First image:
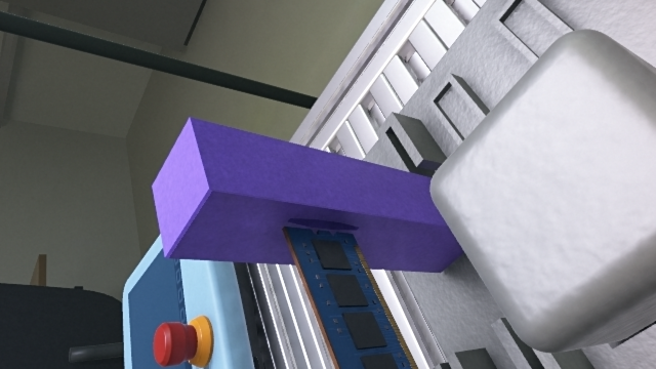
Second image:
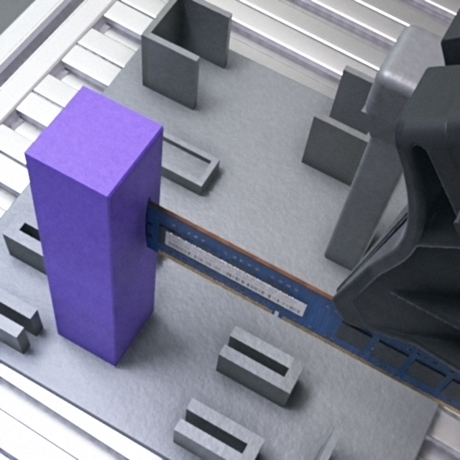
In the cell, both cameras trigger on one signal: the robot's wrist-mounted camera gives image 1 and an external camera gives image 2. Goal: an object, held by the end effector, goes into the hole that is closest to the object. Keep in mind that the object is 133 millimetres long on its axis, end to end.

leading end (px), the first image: [319, 231]
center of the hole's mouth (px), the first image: [325, 224]
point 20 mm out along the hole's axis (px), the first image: [346, 273]
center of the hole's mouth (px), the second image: [148, 221]
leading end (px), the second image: [148, 224]
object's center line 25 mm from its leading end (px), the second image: [209, 256]
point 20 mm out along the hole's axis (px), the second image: [195, 246]
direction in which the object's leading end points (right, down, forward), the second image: [-0.87, -0.46, 0.16]
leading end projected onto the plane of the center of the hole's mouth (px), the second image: [145, 223]
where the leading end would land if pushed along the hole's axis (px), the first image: [318, 228]
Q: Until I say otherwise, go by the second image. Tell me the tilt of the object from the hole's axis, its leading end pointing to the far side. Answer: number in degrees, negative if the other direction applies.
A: -0.5
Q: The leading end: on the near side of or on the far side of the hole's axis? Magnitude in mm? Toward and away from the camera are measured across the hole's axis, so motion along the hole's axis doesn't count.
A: 2.6 mm to the near side
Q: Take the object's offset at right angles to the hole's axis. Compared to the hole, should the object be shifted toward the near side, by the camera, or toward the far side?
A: Toward the far side, 2.6 mm.
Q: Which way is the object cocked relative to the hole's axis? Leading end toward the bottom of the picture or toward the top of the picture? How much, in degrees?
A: 0.1° down
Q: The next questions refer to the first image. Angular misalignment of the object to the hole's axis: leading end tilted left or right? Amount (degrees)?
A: 0.5° left
